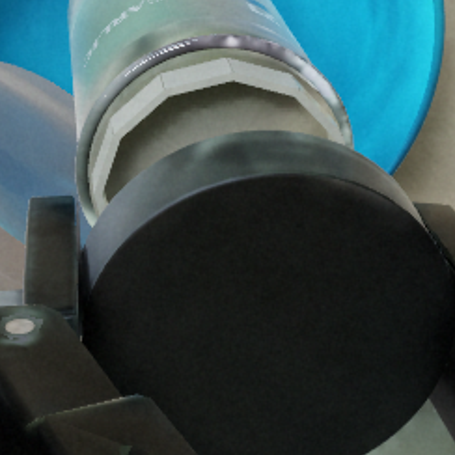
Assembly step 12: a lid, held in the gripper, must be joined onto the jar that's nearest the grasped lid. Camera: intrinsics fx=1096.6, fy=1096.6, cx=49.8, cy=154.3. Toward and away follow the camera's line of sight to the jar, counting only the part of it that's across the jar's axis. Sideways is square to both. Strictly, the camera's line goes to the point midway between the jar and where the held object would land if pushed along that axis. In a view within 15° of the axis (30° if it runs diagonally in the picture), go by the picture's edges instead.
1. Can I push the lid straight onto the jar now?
Not yet. Shift the lid 0.7 mm right and 2.4 mm farther from the camera. Then guide it straight on.
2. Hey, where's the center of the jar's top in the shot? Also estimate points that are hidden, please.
(223, 194)
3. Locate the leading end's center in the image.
(251, 290)
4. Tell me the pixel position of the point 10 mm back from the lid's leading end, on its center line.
(264, 330)
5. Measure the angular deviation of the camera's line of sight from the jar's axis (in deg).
28.6 degrees
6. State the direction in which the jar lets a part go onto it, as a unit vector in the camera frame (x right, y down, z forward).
[-0.01, -0.42, 0.91]
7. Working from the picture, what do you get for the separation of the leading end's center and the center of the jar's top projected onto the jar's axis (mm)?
33.9 mm
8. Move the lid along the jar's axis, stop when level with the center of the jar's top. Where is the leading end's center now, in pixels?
(215, 183)
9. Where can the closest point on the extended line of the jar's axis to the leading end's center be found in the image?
(260, 302)
